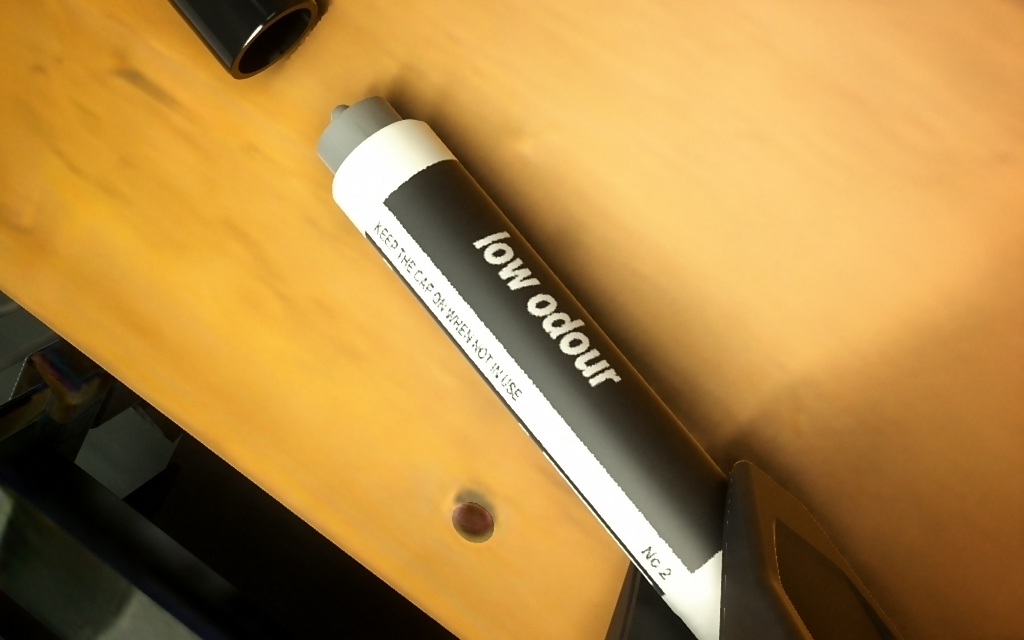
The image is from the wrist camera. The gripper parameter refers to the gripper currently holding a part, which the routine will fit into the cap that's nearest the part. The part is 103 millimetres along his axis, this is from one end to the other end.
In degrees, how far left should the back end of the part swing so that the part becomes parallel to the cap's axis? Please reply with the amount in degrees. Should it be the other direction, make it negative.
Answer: -2
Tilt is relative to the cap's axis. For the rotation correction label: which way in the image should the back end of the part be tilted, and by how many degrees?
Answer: Right, 2°
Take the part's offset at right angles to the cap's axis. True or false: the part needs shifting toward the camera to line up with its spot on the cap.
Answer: True
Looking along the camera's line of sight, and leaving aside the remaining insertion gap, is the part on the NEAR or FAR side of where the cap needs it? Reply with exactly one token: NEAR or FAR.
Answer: FAR
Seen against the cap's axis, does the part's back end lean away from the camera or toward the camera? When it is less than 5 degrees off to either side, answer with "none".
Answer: toward
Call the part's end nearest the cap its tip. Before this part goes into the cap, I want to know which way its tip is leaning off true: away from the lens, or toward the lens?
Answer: Away from the lens
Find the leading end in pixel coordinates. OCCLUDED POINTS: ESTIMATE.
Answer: x=336, y=108
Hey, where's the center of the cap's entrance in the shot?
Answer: x=275, y=41
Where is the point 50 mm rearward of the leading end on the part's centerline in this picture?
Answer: x=542, y=354
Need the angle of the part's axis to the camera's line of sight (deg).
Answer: 64 degrees
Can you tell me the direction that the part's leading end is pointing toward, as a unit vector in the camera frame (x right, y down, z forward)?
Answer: [-0.63, -0.75, 0.21]
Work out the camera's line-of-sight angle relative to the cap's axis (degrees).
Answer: 72 degrees
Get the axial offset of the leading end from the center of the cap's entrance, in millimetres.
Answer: 13.3 mm
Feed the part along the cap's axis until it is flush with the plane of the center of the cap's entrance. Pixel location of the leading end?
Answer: x=278, y=42
